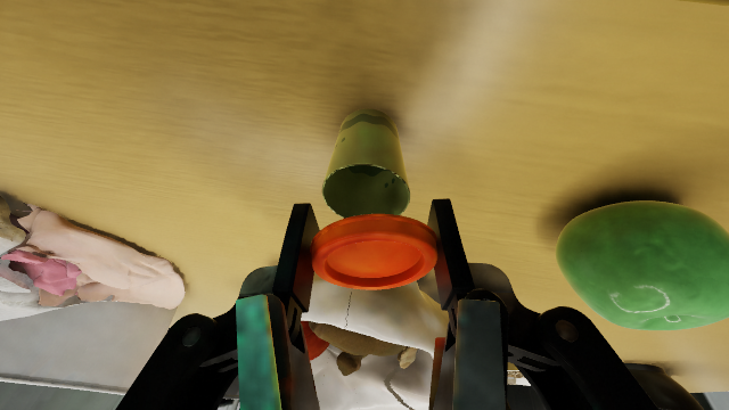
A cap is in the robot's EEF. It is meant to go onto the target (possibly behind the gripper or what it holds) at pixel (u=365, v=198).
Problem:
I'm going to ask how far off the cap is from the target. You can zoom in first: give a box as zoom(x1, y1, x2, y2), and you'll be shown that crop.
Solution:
zoom(230, 120, 450, 340)
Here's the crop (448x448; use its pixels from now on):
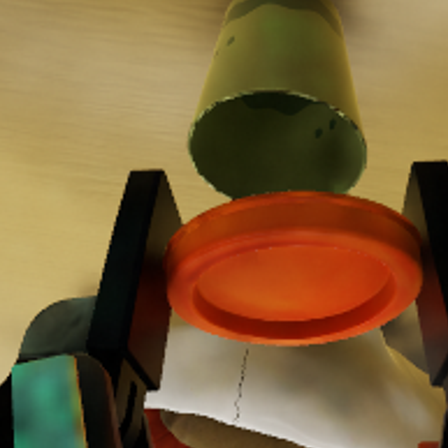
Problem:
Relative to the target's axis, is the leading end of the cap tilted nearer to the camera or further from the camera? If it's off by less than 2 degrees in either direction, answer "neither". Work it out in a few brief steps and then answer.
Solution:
Leading end at (293, 264)
10 mm back along its center line: (295, 310)
If it were straight, that would be at (287, 310)
The difference has a component of 0.4 px nearer to the camera
At about 2.21 px/mm, that's 0.4 / 2.21 = 0.2 mm
Its back end leans asin(0.2 / 10) = 1° that way, so its leading end points further from the camera
Final answer: neither
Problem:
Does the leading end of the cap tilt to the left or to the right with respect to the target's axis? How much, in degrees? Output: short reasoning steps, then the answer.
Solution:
Leading end at (293, 264)
10 mm back along its center line: (295, 310)
If it were straight, that would be at (287, 310)
The difference has a component of 7.2 px to the right
At about 5.23 px/mm, that's 7.2 / 5.23 = 1.4 mm
Its back end leans asin(1.4 / 10) = 8° that way, so its leading end points to the left
Final answer: 8 degrees left
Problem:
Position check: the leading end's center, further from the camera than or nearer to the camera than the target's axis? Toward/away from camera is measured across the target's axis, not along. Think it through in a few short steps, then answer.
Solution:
Leading end at (293, 264), target at (275, 159)
Gap along the axis ≈ 30.8 mm
Pushed straight on, it lands at (305, 152)
Its miss has a component of 11.0 px nearer to the camera
Scale that way ≈ 2.67 px/mm
Offset = 11.0 / 2.67 = 4.1 mm
Final answer: nearer
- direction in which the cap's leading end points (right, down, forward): [-0.02, -0.77, 0.64]
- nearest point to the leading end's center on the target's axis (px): (257, 269)
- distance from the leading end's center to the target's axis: 8.3 mm
